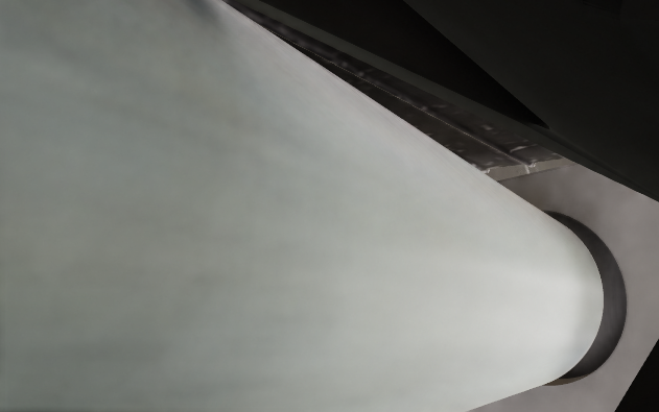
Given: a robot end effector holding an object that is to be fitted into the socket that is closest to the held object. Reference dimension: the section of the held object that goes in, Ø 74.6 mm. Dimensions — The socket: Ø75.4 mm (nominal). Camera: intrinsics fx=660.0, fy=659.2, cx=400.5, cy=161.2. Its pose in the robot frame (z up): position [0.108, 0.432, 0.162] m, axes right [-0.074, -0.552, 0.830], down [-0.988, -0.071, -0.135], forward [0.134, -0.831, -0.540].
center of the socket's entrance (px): [537, 296]
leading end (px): [512, 296]
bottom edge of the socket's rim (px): [562, 385]
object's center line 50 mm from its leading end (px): [473, 290]
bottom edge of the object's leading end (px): [535, 387]
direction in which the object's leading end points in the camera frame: [0.42, 0.22, 0.88]
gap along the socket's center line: 11.5 mm
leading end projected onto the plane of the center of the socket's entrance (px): [522, 293]
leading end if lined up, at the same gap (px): [526, 298]
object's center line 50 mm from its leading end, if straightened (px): [454, 309]
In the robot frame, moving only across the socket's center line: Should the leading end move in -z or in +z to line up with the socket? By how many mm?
+z, 6.4 mm
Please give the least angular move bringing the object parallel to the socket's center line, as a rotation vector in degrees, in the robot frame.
[-9, 0, 7]
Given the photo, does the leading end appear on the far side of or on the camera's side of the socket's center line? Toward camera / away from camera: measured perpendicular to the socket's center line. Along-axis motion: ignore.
far side
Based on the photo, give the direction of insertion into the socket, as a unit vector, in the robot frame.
[0.00, -1.00, 0.00]
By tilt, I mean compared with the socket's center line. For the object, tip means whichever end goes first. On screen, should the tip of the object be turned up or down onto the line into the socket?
up
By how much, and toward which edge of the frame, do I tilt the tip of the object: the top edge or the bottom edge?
5.6° toward the top edge
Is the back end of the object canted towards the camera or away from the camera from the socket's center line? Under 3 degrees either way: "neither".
towards
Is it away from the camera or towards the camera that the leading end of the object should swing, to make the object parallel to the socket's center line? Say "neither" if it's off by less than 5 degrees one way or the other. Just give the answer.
towards
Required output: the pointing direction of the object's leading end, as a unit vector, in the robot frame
[-0.13, -0.98, -0.15]
